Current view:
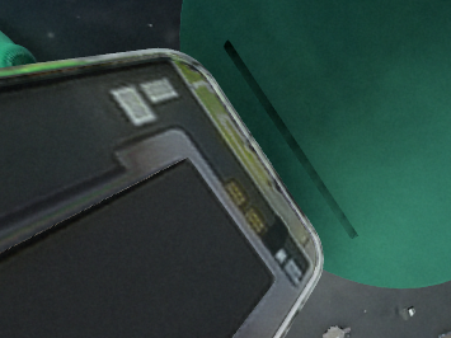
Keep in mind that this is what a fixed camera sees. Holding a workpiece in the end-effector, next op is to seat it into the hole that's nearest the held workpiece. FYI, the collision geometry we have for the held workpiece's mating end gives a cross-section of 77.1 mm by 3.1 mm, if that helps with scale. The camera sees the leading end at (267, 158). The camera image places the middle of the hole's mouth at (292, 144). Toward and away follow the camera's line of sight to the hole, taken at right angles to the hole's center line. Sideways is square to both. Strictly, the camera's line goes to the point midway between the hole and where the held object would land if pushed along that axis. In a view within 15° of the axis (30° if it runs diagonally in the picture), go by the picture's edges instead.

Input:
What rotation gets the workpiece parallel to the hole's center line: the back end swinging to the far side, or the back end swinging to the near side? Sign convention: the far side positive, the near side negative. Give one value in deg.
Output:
+6

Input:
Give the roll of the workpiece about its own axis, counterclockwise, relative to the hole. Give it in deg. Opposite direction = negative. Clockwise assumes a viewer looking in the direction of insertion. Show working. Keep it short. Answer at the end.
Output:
Across its leading end, its midline runs from (209, 70) to (320, 238)
Matched to the hole, that would run from (208, 72) to (322, 238)
So it's rolled about 2° clockwise
Answer: -2

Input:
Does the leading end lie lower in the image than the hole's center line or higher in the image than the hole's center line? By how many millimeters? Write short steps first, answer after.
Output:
Leading end at (267, 158), hole at (292, 144)
Gap along the axis ≈ 11.3 mm
Pushed straight in, it lands at (290, 143)
Its miss has a component of 1.8 px toward the top of the picture
Scale that way ≈ 3.01 px/mm
Offset = 1.8 / 3.01 = 0.6 mm
Answer: 0.6 mm higher
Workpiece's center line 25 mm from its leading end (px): (198, 204)
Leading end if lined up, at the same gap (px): (269, 159)
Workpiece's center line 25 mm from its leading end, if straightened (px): (194, 205)
